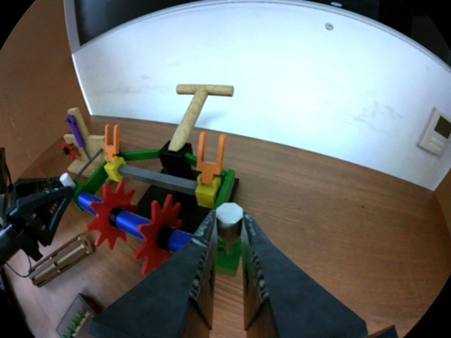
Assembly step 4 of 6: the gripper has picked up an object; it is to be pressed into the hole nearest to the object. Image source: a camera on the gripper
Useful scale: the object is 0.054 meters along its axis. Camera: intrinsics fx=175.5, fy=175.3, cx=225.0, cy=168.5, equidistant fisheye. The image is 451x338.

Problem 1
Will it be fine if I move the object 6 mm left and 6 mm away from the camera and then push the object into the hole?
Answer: No. Swing the object's rear end 6° toward the camera, pivoting on its bottom. Then make that move, and slide it straight in.
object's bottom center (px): [229, 255]
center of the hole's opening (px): [221, 249]
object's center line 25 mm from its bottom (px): [229, 239]
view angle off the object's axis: 25°
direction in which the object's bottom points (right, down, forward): [0.01, 0.80, 0.60]
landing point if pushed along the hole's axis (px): [229, 256]
